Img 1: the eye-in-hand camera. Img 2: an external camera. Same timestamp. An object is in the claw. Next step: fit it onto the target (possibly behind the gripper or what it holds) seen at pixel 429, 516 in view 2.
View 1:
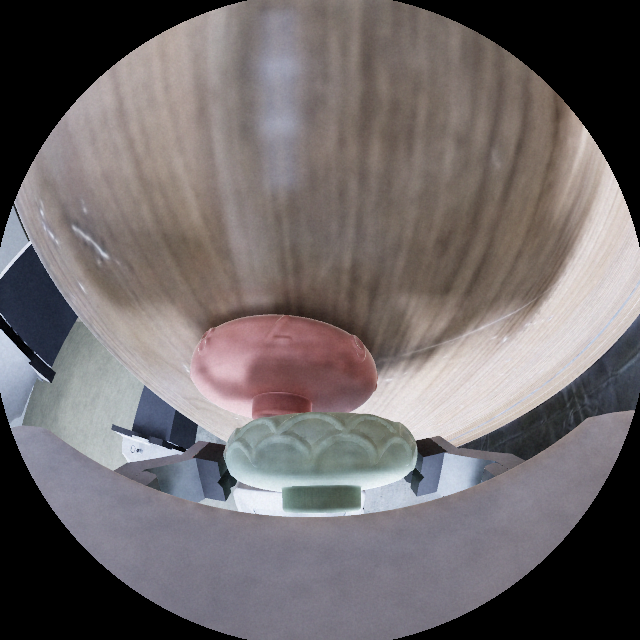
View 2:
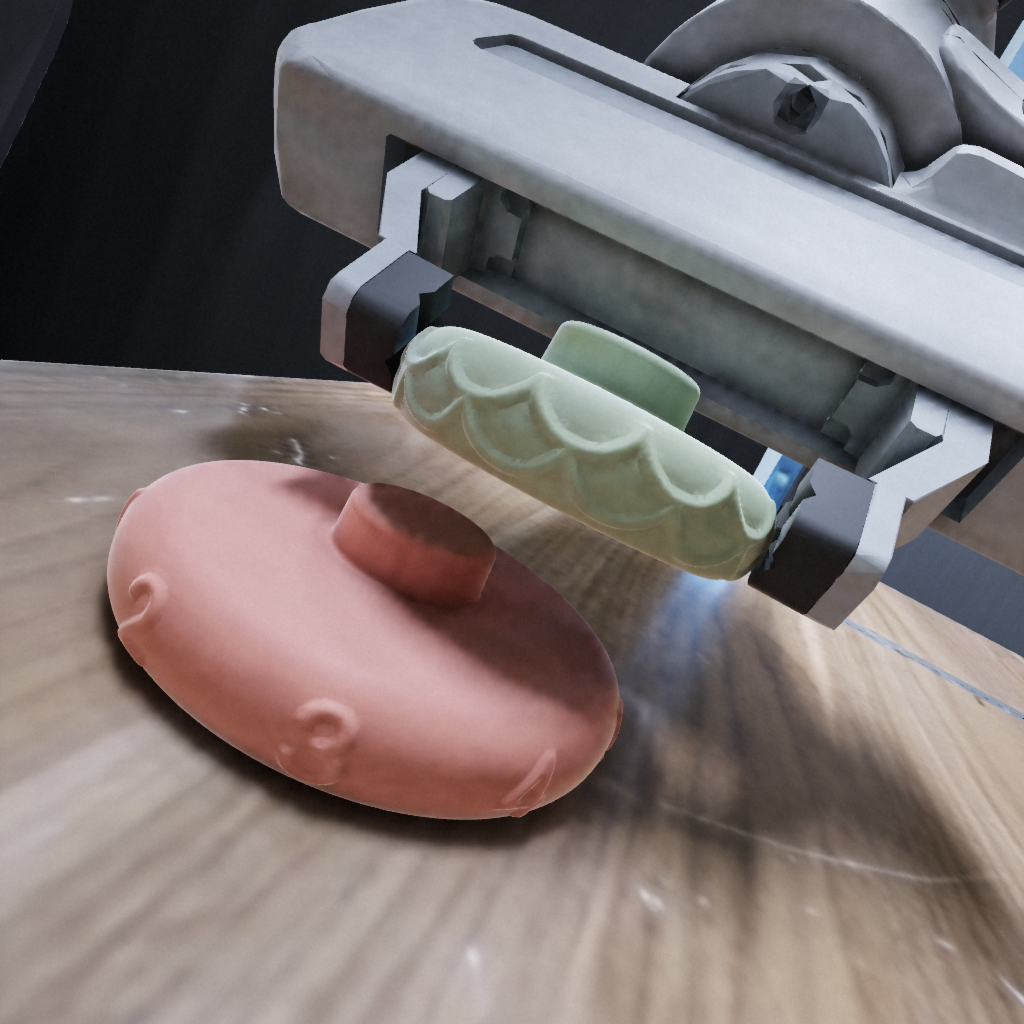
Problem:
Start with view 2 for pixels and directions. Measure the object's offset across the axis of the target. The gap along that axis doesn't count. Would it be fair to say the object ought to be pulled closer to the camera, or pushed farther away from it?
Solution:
pulled
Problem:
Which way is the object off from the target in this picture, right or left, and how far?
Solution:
Right, 18 mm
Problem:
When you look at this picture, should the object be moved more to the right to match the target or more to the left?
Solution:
left
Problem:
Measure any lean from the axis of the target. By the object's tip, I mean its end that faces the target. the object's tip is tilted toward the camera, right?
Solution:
yes
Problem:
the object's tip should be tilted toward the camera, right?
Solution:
no
